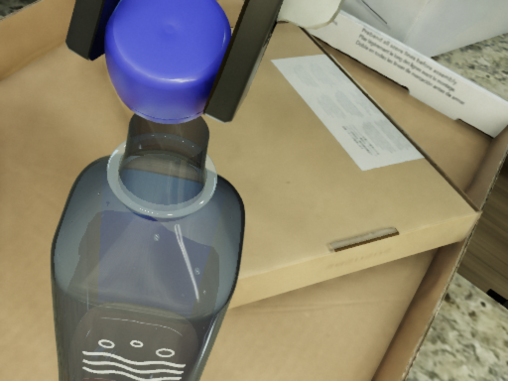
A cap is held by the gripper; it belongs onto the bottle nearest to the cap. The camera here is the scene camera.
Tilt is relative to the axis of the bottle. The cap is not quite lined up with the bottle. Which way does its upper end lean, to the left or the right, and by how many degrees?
To the left, 3°
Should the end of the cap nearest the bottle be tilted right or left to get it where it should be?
left
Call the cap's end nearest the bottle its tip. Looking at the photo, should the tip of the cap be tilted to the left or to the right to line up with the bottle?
To the left.
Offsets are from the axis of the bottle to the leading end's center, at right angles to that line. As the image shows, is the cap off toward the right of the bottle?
No
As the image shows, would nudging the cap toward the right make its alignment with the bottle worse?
No
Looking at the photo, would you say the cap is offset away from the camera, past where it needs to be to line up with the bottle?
Yes
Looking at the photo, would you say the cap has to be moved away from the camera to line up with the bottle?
No
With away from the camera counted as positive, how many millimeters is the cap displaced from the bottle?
4 mm
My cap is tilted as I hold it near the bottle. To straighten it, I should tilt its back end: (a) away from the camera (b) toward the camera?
a
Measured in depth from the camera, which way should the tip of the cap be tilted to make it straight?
Toward the camera
